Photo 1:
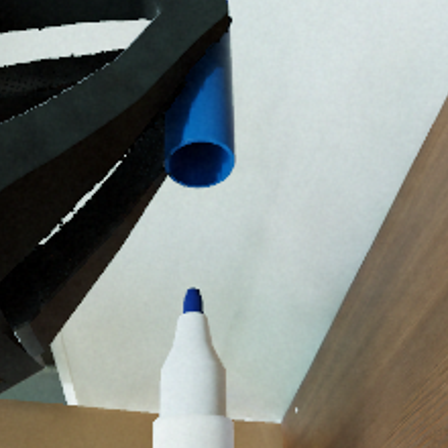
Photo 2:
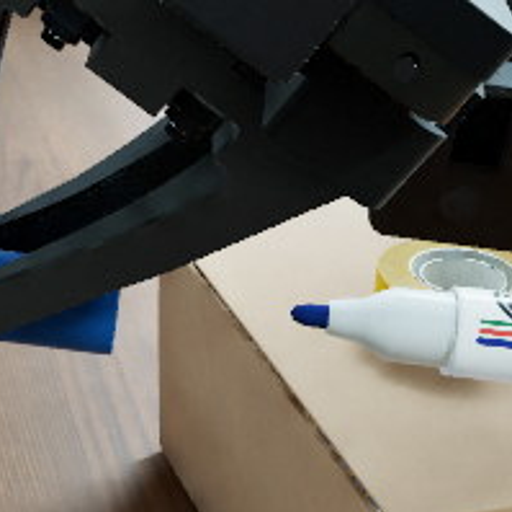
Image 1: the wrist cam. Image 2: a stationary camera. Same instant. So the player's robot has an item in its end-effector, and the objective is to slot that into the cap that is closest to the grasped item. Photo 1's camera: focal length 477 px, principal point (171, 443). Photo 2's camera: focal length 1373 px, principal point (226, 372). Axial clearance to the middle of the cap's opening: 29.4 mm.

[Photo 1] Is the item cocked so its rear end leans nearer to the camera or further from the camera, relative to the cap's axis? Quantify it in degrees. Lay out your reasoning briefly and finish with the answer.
If it were straight, the item would be seen about 64° from end-on
It's seen about 64° from end-on
Its rear end leans 64 - 64 = 0°
So: 0 deg
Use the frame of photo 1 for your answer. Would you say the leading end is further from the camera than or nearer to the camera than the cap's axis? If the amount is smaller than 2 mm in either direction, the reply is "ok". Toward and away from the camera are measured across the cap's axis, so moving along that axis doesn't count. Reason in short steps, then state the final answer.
Photo 1: leading end at (193, 287), cap at (199, 165)
Photo 2: leading end at (289, 312), cap at (117, 310)
Let g be the gap along the axis, d the offset away from photo 1's camera, and s the offset to the right in photo 1
s ≈ -1.8 mm
In photo 1 it looks 21.3 mm out along the axis: 0.79 g + 0.61 d + 0.01 s = 21.3
In photo 2 it looks 29.4 mm out along the axis: 1.0 g - 0.02 d + 0.01 s = 29.4
Solving: g = 29.4 mm, d = -3.1 mm
So: nearer
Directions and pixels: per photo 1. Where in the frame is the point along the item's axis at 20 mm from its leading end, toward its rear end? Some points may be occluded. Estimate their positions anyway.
(193, 383)
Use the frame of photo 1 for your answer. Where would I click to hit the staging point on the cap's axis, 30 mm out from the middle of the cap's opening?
(201, 297)
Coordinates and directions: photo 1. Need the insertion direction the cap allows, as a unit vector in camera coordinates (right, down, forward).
[-0.01, -0.99, 0.13]
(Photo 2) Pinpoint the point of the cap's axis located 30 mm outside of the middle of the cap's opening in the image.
(292, 332)
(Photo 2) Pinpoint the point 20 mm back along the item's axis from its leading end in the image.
(404, 325)
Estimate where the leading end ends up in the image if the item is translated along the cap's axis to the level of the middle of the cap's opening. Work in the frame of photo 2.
(119, 291)
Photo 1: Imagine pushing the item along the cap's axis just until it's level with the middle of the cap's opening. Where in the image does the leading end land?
(191, 154)
